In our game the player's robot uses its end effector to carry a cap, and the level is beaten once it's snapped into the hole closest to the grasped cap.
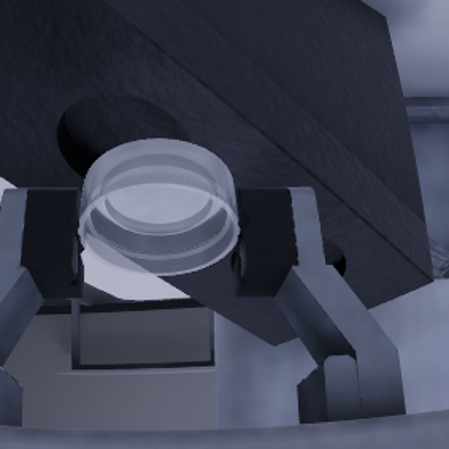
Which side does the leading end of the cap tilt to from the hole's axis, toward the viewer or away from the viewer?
Toward
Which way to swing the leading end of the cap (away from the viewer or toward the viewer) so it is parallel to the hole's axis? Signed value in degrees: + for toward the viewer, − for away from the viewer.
-2
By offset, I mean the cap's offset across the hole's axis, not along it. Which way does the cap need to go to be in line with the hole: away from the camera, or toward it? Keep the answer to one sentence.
It needs to go away from the camera.
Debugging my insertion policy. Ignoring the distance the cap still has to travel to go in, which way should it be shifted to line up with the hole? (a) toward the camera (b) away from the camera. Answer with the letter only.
b
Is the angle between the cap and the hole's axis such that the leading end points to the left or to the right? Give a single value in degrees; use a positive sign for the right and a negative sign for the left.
-10
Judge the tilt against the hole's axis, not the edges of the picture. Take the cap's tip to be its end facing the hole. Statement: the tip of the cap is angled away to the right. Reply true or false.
false
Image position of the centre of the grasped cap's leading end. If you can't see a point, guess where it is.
(158, 188)
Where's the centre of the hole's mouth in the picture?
(122, 147)
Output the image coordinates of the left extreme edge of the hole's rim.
(56, 129)
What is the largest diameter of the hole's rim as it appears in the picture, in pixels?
138 px
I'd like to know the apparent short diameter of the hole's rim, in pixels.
97 px
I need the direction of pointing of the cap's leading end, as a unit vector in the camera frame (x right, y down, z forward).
[-0.02, -0.77, 0.63]
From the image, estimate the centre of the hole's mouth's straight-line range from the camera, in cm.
14.1 cm
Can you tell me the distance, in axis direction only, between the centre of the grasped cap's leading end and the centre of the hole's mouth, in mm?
16 mm
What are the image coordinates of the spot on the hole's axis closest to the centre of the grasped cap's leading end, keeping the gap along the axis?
(107, 196)
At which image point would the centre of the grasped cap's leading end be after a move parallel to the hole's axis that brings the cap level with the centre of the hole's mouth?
(170, 138)
